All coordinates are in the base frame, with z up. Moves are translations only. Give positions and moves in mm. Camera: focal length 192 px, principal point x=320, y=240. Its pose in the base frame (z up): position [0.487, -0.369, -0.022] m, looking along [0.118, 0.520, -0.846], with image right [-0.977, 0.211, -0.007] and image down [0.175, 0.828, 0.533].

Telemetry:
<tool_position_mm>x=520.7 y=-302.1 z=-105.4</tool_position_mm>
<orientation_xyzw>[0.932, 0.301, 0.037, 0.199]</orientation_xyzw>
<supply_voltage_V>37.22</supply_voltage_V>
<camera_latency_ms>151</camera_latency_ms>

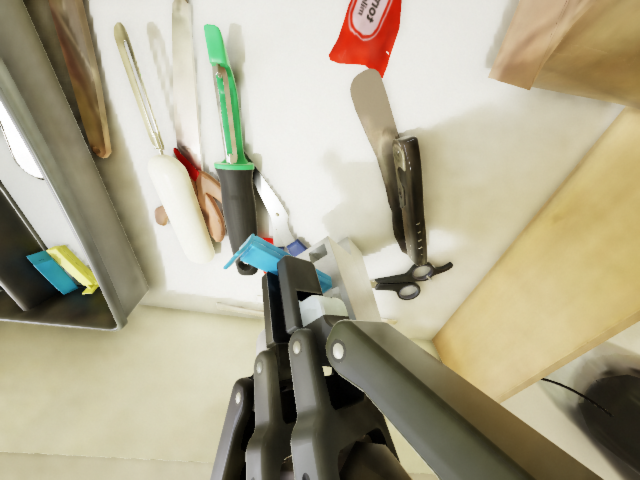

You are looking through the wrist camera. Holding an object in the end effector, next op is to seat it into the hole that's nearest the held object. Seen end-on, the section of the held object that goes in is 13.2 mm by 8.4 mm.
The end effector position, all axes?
x=520.7 y=-302.1 z=-105.4
